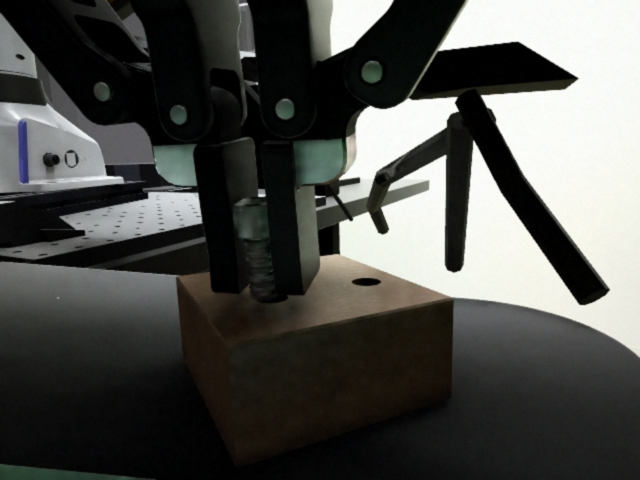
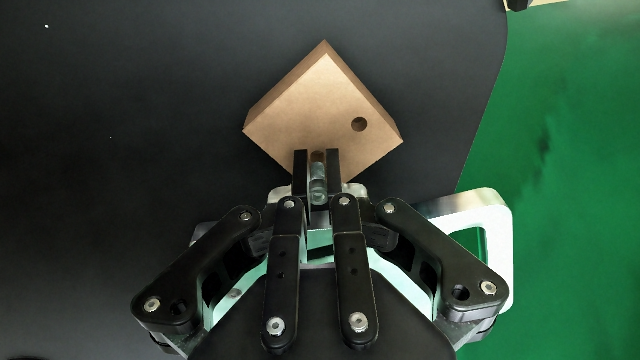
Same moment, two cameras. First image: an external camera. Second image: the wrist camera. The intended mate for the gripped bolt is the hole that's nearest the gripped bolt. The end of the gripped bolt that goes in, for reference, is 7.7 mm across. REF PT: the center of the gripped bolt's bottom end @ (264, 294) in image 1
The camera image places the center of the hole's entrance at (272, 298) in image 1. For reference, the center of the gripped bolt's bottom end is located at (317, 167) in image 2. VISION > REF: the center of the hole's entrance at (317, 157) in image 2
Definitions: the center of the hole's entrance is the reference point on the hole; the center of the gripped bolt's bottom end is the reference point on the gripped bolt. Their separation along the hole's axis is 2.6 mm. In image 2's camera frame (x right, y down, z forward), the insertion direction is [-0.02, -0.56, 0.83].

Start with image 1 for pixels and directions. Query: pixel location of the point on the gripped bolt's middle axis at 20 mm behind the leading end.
(257, 220)
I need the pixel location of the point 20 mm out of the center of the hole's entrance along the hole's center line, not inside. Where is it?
(268, 225)
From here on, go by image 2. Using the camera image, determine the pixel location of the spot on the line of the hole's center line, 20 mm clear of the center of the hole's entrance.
(317, 177)
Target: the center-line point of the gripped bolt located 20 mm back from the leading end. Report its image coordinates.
(318, 191)
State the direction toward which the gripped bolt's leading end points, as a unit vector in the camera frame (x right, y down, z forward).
[-0.02, -0.65, 0.76]
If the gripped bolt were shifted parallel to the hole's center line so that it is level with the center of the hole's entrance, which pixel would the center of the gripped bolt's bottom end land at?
(317, 164)
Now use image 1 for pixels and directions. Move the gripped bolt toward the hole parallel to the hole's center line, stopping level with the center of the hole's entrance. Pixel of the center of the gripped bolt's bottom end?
(265, 303)
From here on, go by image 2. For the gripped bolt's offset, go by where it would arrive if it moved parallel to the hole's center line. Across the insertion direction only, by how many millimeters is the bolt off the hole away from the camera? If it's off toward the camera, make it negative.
+4.9 mm
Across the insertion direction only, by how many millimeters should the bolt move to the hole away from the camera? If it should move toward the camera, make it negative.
-4.9 mm
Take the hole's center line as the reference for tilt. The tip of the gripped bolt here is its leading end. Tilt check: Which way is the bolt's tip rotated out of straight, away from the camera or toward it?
The tip is rotated 6° toward the camera.
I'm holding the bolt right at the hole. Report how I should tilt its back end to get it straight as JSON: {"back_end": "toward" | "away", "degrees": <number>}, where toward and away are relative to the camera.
{"back_end": "toward", "degrees": 6}
